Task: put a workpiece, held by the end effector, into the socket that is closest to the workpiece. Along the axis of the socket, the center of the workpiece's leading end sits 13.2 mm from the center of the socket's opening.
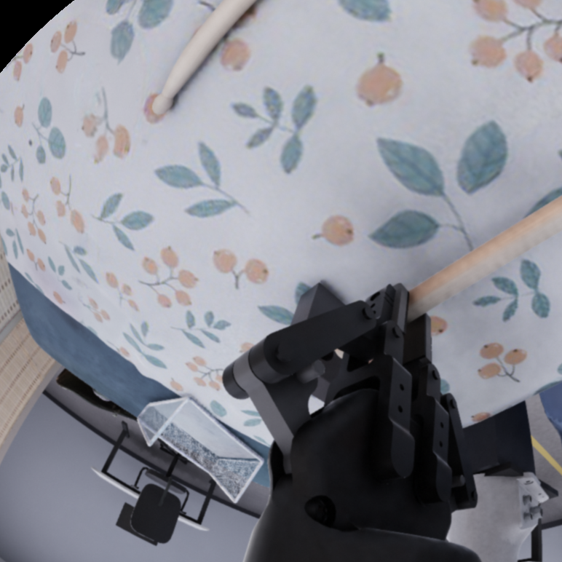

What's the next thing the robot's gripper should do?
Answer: Swing the workpiece's rear end 4° toward the bottom of the picture and 6° to the near side, pivoting on its leading end. Shift the workpiece 6 mm toward the top of the picture and 4 mm to the far side. Then guide it straight in.
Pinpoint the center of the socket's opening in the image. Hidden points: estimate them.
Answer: (324, 348)
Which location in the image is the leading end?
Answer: (338, 351)
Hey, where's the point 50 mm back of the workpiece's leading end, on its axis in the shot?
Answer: (404, 309)
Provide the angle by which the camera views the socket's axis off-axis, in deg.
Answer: 50°
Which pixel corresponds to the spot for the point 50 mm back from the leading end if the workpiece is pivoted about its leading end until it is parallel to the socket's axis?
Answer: (404, 317)
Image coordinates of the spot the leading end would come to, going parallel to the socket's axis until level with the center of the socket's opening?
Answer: (324, 358)
